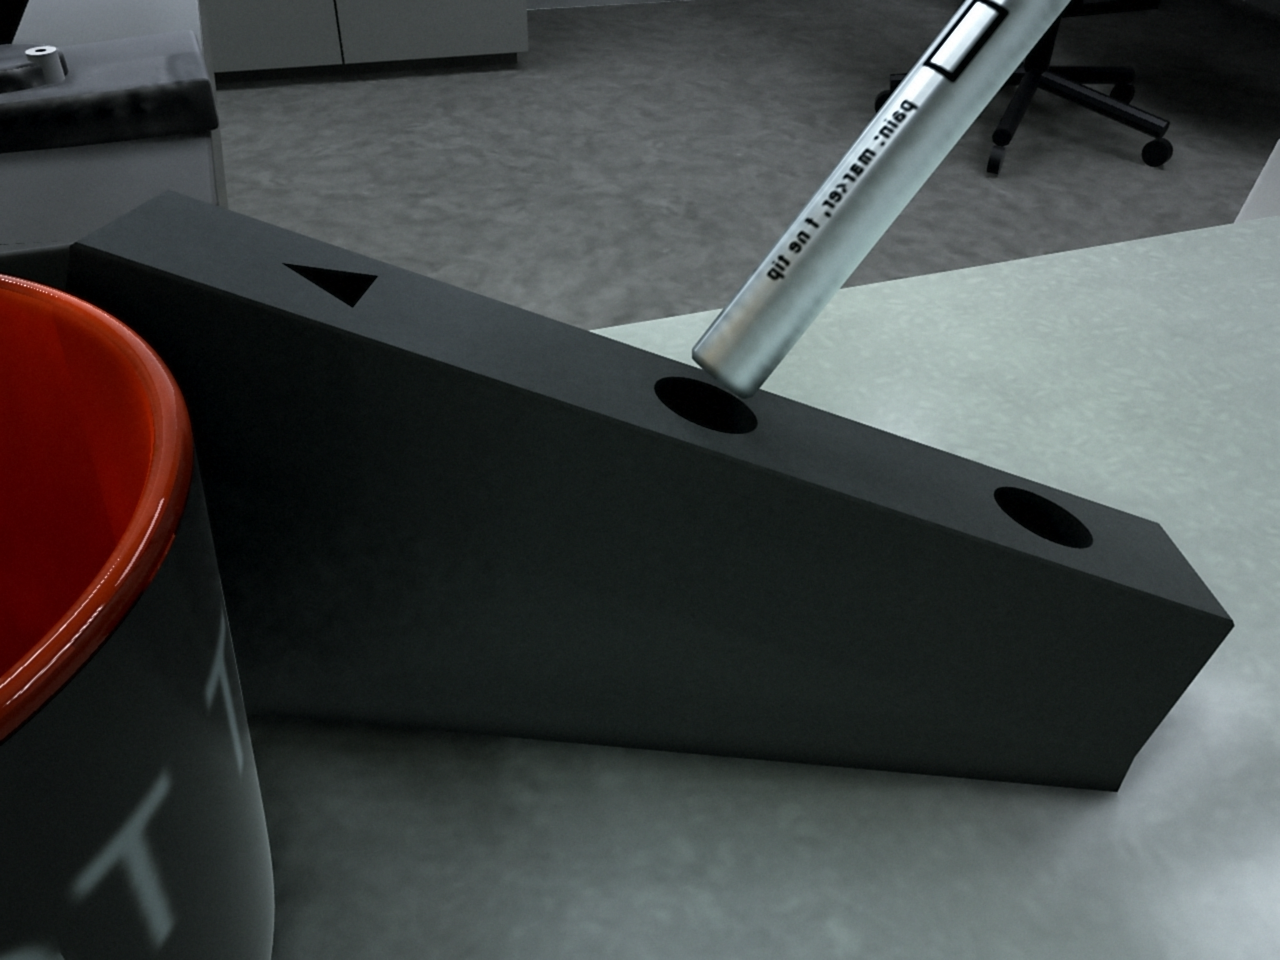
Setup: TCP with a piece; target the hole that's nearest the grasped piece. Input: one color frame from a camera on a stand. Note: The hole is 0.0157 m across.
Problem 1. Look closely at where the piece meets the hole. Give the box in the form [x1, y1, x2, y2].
[550, 130, 970, 550]
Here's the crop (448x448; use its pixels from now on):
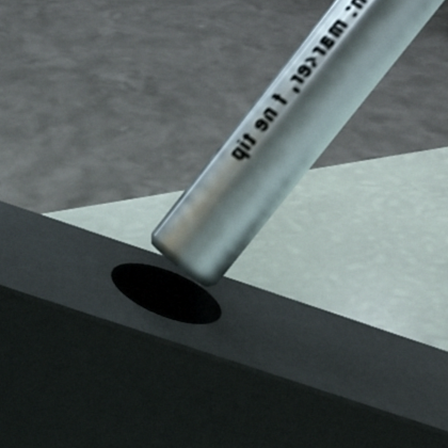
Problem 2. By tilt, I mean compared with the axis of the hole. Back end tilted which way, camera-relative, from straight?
Away from the camera.
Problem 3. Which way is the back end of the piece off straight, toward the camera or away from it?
Away from the camera, by 17°.
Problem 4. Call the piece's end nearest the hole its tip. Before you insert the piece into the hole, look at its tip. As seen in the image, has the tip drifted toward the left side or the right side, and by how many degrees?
The left side, 16 degrees
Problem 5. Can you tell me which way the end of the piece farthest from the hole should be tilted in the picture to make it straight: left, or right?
Left
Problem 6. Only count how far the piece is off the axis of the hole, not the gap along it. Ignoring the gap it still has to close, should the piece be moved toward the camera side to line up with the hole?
No
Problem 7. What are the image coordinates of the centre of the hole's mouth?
[166, 292]
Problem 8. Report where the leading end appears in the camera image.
[178, 265]
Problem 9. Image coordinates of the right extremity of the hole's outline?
[221, 315]
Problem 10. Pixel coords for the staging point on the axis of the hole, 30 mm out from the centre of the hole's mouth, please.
[254, 79]
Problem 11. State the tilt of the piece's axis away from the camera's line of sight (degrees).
87 degrees
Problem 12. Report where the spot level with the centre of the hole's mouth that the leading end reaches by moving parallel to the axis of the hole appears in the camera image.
[166, 294]
